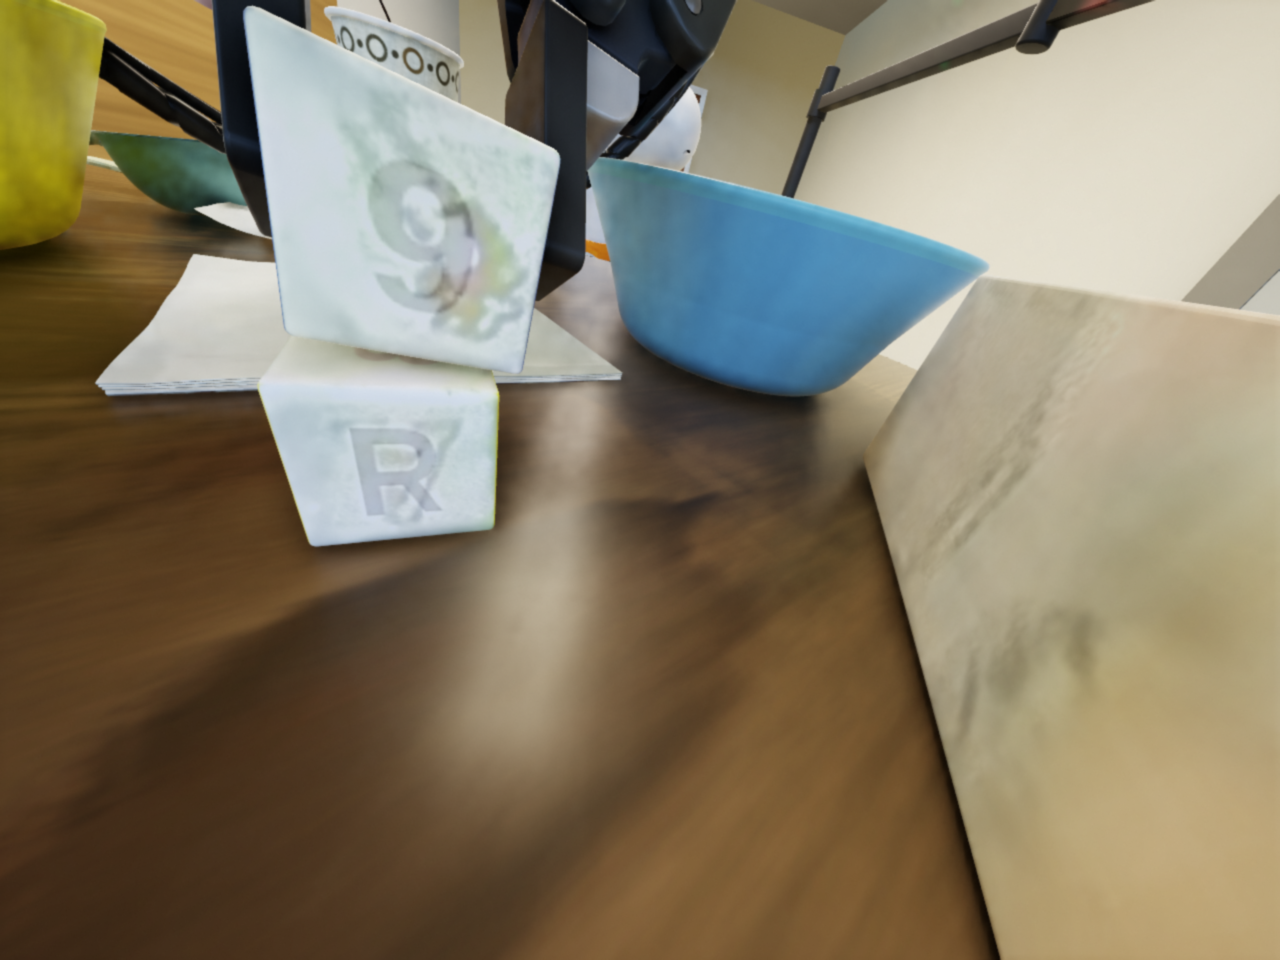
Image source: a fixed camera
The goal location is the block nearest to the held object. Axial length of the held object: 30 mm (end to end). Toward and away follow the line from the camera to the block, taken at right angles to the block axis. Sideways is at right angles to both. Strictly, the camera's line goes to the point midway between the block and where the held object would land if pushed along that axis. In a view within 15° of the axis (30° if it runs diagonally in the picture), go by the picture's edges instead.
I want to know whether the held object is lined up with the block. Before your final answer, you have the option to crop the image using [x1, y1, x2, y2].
[90, 0, 640, 550]
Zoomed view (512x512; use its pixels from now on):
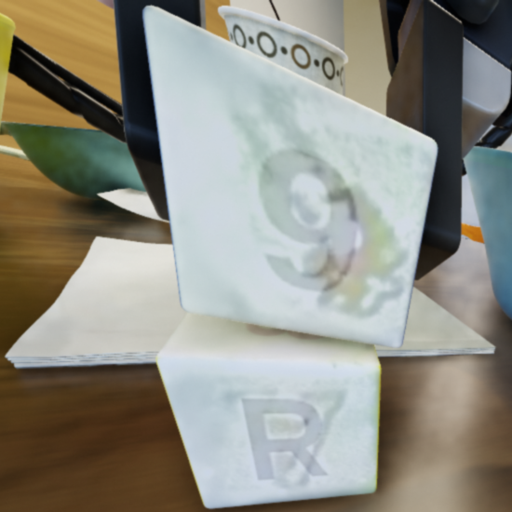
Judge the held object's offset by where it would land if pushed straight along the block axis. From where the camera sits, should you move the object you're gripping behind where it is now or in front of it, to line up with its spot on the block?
In front
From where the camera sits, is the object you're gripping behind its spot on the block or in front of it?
Behind
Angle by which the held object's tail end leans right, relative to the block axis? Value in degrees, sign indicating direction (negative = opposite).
+7
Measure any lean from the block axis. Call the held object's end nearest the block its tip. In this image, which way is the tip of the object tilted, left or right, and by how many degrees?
Left, 7 degrees
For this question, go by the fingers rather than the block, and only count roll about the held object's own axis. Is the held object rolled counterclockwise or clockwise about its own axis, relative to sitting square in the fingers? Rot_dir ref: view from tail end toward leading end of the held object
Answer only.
clockwise
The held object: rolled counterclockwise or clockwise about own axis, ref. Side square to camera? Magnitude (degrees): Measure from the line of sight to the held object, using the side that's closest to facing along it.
0 degrees
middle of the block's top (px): [284, 325]
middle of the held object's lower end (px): [307, 305]
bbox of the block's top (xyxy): [147, 290, 381, 365]
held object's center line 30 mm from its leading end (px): [317, 99]
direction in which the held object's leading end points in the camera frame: [-0.32, 0.81, 0.49]
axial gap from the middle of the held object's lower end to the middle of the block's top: 2.6 mm
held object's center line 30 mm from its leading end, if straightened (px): [286, 87]
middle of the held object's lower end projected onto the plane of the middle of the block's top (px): [309, 319]
